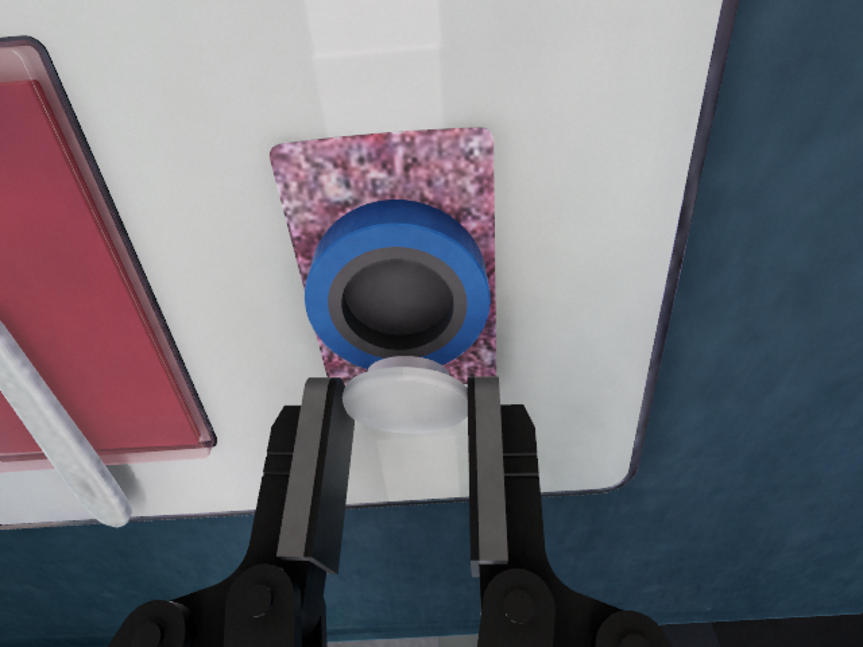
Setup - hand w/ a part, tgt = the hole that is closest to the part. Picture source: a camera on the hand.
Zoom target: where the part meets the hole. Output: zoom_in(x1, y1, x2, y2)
zoom_in(300, 210, 600, 510)
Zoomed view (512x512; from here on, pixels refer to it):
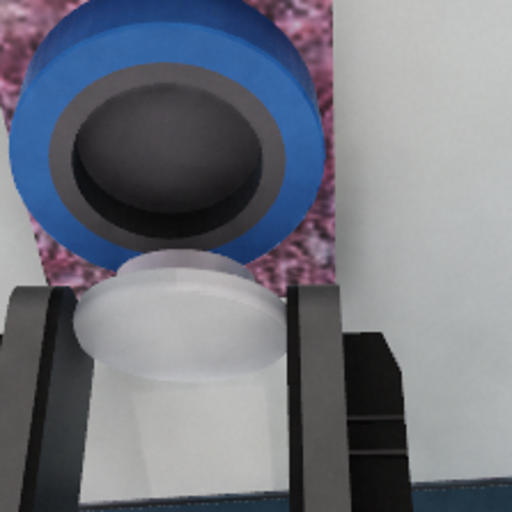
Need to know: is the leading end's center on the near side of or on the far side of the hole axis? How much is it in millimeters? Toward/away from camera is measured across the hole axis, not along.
0.4 mm to the near side
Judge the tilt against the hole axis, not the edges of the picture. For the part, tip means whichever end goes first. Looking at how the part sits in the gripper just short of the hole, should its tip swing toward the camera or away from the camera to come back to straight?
Its tip should swing 20° away from the camera.
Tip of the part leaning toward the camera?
Yes
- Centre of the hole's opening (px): (167, 165)
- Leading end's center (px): (185, 284)
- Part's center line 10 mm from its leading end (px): (182, 352)
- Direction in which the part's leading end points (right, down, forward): [0.02, -0.84, 0.54]
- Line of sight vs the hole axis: 36 deg
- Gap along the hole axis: 27.5 mm
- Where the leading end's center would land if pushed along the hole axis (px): (187, 164)
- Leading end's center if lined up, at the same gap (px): (162, 285)
